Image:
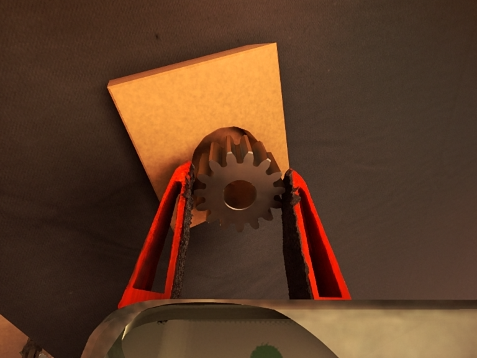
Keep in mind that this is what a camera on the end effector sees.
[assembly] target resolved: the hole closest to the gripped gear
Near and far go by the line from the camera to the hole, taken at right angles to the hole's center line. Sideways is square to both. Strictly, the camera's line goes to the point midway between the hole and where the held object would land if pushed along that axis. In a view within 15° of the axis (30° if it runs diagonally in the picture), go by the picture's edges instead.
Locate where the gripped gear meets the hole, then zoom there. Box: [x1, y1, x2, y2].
[160, 90, 320, 250]
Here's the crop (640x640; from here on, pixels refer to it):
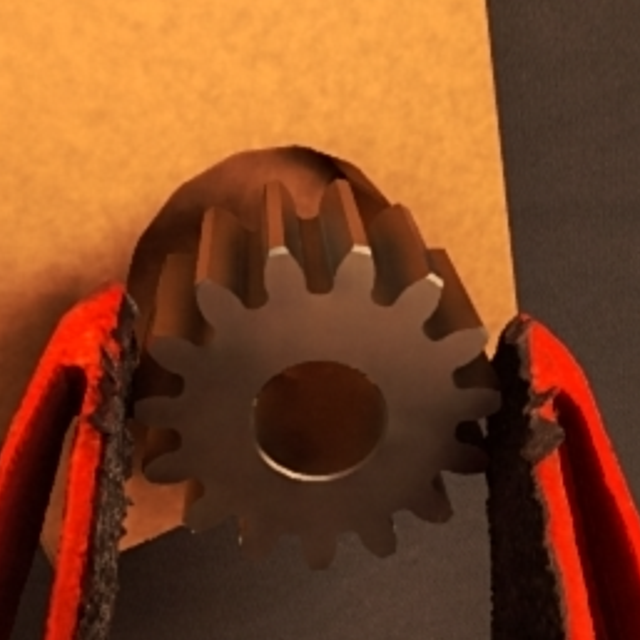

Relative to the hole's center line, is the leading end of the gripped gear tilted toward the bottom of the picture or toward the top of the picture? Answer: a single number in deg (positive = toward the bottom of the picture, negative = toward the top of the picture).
-15

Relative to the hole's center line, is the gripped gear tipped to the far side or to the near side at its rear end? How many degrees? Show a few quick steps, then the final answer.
Leading end at (307, 328)
20 mm back along its center line: (316, 399)
If it were straight, that would be at (373, 393)
The difference has a component of 30.1 px to the near side
At about 6.66 px/mm, that's 30.1 / 6.66 = 4.5 mm
Its rear end leans asin(4.5 / 20) = 13° that way, so its leading end points to the far side
Answer: Near side, 13 deg

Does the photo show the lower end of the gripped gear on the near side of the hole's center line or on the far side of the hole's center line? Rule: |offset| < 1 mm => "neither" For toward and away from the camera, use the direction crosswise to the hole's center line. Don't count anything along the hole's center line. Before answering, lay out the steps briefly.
Leading end at (307, 328), hole at (272, 296)
Gap along the axis ≈ 12.2 mm
Pushed straight in, it lands at (274, 296)
Its miss has a component of 1.3 px to the far side
Scale that way ≈ 5.89 px/mm
Offset = 1.3 / 5.89 = 0.2 mm
Answer: neither
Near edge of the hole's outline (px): (170, 195)
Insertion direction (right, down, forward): [-0.40, -0.41, 0.82]
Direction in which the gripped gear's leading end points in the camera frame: [-0.06, -0.44, 0.89]
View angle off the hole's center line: 31 deg
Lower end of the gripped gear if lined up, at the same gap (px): (305, 328)
